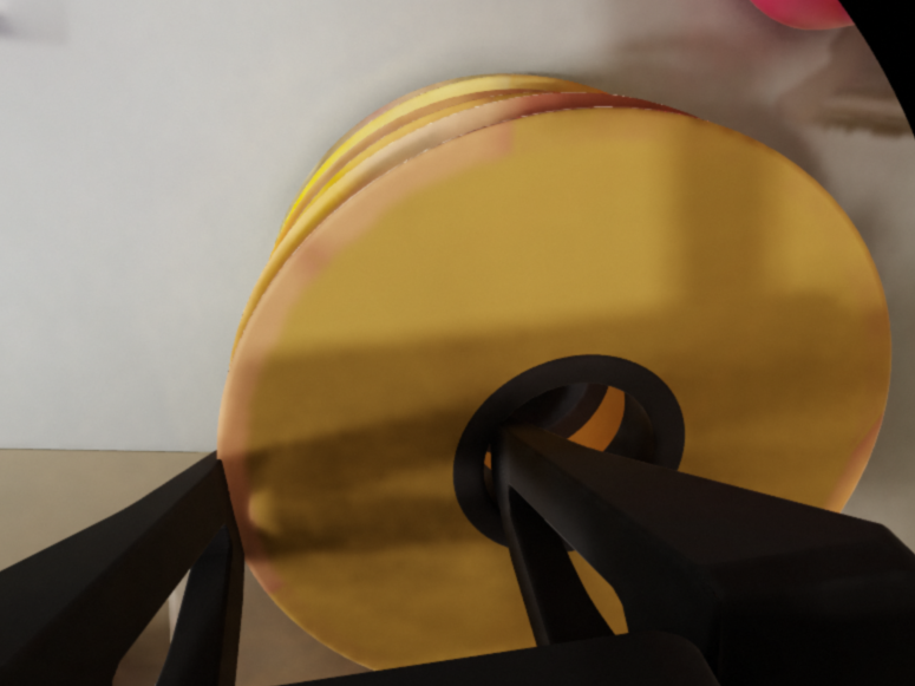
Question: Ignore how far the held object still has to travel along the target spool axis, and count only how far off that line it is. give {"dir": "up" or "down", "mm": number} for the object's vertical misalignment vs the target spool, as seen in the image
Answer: {"dir": "up", "mm": 1.1}
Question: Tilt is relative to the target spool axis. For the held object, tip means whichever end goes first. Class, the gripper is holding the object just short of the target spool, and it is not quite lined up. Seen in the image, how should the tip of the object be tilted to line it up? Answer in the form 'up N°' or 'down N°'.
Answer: down 5°
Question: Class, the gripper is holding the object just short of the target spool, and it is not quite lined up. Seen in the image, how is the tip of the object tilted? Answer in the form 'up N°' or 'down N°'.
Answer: up 5°
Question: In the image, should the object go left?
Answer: No
